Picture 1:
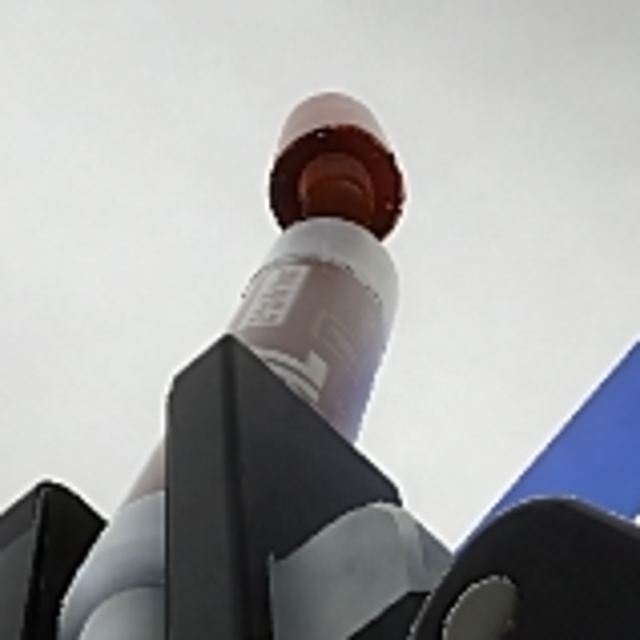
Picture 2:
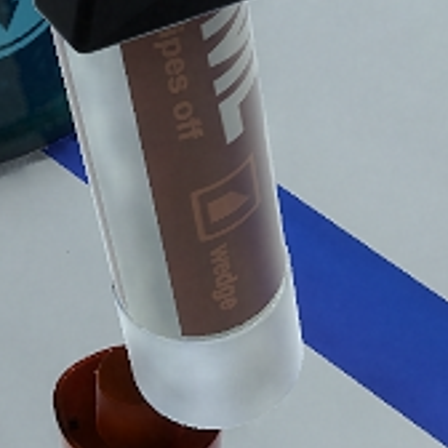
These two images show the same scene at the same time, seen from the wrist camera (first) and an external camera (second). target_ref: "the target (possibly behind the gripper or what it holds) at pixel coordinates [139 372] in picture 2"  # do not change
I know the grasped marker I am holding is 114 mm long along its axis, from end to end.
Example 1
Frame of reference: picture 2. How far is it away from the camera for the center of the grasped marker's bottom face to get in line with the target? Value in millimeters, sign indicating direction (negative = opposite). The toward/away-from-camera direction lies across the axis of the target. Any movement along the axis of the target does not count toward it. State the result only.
2.3
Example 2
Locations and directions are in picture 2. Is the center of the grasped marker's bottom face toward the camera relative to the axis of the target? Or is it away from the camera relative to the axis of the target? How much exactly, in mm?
Toward, 2.3 mm
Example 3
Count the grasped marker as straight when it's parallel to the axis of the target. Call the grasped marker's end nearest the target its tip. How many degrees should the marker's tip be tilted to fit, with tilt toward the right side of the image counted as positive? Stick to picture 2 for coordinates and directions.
-6°
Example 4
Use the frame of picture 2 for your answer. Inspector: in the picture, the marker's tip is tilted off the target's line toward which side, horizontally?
Right
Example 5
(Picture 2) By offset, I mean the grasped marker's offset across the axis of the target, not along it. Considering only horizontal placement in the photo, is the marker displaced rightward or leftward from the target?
It's displaced rightward.
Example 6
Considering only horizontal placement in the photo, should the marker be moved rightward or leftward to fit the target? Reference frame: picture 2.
It should be moved leftward.
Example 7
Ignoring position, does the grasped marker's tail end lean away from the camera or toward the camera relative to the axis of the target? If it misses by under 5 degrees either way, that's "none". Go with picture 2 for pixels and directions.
Toward
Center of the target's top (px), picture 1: (337, 207)
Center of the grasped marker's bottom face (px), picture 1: (330, 285)
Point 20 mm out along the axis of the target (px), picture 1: (342, 267)
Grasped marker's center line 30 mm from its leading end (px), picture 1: (293, 368)
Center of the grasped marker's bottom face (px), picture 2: (217, 357)
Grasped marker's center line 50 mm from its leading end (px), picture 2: (158, 57)
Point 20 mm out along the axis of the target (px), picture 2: (135, 243)
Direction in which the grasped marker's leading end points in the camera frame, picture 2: [0.20, 0.59, 0.78]
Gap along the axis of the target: 5.1 mm
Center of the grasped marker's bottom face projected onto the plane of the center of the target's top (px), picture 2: (217, 388)
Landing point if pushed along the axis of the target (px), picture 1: (329, 269)
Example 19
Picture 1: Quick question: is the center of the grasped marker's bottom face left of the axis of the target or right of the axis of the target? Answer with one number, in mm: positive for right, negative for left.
-1.6
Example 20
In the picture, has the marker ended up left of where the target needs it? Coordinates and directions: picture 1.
Yes
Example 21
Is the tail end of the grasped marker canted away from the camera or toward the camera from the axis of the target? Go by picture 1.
Toward
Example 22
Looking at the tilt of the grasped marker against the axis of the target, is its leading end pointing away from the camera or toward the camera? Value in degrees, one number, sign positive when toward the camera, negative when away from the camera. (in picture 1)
-6
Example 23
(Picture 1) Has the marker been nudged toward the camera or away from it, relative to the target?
Away from it
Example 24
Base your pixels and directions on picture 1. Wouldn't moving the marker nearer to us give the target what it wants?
Yes
